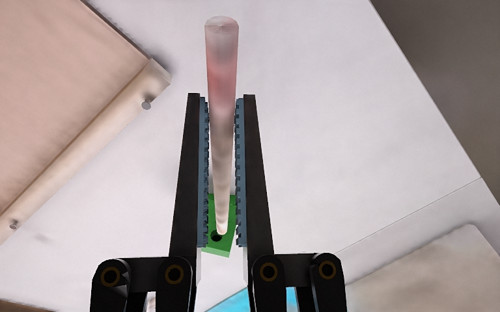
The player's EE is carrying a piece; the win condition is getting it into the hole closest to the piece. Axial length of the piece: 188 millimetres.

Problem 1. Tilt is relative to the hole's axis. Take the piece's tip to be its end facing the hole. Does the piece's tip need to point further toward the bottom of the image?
No
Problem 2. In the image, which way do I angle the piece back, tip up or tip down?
Tip up
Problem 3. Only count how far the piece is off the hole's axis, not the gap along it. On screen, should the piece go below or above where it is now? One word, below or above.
above
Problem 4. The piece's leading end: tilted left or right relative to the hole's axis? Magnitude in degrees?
1° right
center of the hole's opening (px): (216, 235)
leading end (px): (222, 229)
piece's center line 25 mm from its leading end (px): (221, 218)
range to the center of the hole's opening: 30.0 cm
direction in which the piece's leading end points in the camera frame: [-0.07, 0.55, 0.83]
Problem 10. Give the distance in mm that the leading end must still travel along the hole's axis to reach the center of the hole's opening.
Hard to tell when looking along the axis: about 17 to 48 mm. A look from the side would help.
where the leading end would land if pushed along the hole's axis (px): (221, 238)
